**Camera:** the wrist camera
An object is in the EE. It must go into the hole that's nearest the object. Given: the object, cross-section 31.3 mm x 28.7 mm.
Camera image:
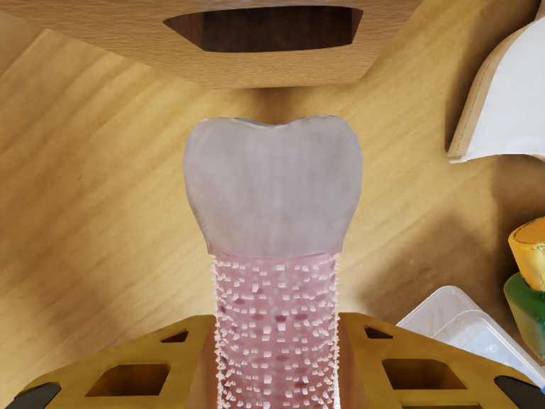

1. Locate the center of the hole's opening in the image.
(269, 34)

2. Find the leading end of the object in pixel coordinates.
(273, 115)

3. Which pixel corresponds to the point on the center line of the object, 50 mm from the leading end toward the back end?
(277, 366)

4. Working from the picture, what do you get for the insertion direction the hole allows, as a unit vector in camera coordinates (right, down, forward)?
[-0.03, -0.98, -0.17]

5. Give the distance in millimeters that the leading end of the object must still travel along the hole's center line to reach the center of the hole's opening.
14 mm

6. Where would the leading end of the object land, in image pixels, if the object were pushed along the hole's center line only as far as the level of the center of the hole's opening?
(271, 36)

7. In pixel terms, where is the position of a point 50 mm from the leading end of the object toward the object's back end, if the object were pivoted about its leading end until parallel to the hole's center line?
(279, 369)

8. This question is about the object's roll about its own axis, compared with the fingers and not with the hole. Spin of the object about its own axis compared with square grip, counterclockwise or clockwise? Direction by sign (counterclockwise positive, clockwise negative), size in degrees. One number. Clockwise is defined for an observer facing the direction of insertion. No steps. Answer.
1

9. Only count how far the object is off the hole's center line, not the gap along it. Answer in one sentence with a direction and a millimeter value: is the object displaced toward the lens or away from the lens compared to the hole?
It is displaced 2 mm away from the lens.

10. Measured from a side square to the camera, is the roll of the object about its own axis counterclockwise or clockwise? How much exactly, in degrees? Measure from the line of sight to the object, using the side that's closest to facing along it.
Counterclockwise, 1°

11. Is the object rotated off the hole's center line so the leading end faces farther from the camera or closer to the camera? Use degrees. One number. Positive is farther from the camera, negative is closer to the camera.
-1

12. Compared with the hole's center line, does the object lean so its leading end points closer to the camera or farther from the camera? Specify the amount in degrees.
Closer, 1°

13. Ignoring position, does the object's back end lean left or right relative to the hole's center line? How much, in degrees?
0°

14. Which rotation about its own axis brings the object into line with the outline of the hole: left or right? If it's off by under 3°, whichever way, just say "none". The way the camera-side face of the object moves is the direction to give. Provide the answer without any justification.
Left
